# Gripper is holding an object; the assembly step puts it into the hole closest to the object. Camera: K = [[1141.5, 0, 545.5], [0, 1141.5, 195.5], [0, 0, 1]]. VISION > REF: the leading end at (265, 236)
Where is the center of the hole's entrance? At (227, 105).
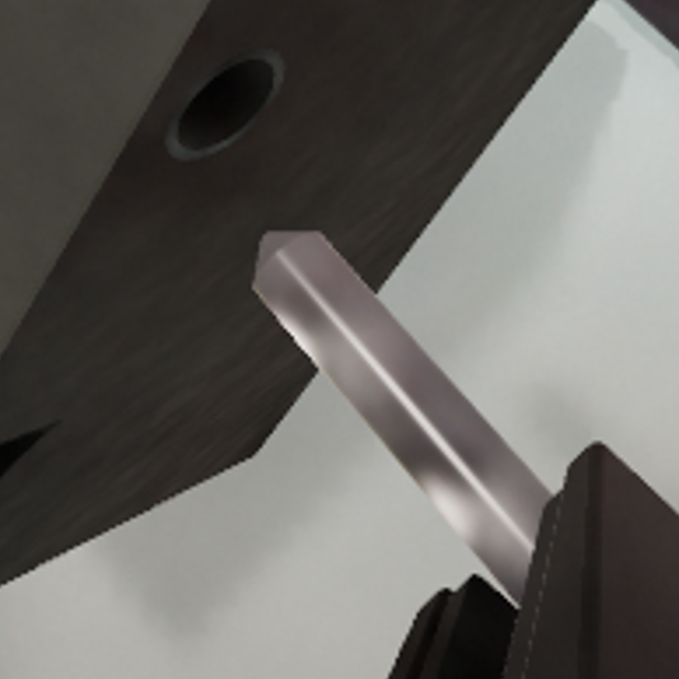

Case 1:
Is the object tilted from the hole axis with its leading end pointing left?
no
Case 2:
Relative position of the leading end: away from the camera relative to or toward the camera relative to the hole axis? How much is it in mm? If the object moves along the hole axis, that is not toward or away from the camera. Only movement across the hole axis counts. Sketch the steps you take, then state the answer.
Leading end at (265, 236), hole at (227, 105)
Gap along the axis ≈ 11.6 mm
Pushed straight in, it lands at (187, 152)
Its miss has a component of 9.3 px away from the camera
Scale that way ≈ 4.94 px/mm
Offset = 9.3 / 4.94 = 1.9 mm
Answer: away, 1.9 mm
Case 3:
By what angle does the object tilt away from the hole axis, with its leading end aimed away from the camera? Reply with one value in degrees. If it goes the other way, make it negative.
0
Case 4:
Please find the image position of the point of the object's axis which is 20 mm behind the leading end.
(403, 395)
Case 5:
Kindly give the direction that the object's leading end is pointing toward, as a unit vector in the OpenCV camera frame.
[-0.67, -0.70, 0.24]
